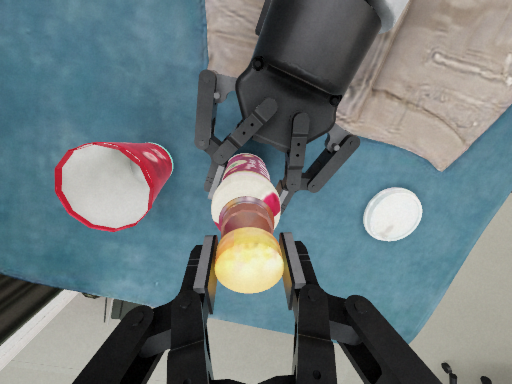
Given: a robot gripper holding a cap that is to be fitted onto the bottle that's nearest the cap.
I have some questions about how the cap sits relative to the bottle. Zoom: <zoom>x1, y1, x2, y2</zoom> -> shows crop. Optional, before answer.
<zoom>200, 170, 340, 310</zoom>
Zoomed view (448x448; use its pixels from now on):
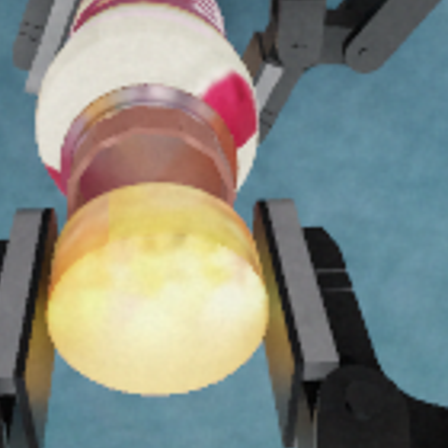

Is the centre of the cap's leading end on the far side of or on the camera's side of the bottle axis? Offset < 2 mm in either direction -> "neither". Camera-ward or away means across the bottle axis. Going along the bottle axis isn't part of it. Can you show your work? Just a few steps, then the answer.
Leading end at (154, 260), bottle at (151, 205)
Gap along the axis ≈ 4.4 mm
Pushed straight on, it lands at (153, 248)
Its miss has a component of 42.5 px away from the camera
Scale that way ≈ 4.52 px/mm
Offset = 42.5 / 4.52 = 9.4 mm
=> far side

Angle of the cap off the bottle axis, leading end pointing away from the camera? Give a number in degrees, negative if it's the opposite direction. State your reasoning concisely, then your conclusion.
If it were straight, the cap would be seen about 32° from end-on
It's seen about 41° from end-on
Its tail end leans 41 - 32 = 9° away from the camera, so its leading end points towards the camera
=> -9

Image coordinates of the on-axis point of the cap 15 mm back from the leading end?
(156, 318)

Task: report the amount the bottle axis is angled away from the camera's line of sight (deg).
28°

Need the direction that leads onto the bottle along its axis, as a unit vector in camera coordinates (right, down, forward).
[-0.06, -0.30, 0.95]

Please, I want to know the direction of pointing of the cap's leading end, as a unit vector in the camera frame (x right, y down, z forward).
[-0.05, -0.43, 0.90]
